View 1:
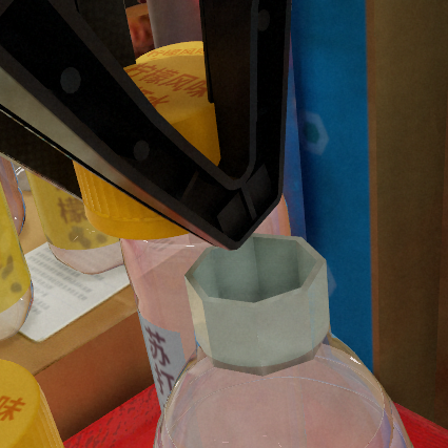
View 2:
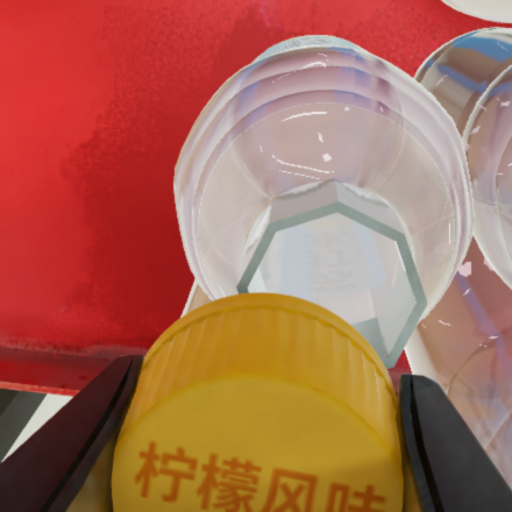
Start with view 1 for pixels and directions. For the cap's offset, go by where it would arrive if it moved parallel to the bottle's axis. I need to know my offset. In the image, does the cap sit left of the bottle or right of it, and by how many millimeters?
Left of it, 12 mm
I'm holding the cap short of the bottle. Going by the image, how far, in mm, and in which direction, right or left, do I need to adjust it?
12 mm, right
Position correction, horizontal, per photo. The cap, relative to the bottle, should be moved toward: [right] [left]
Right
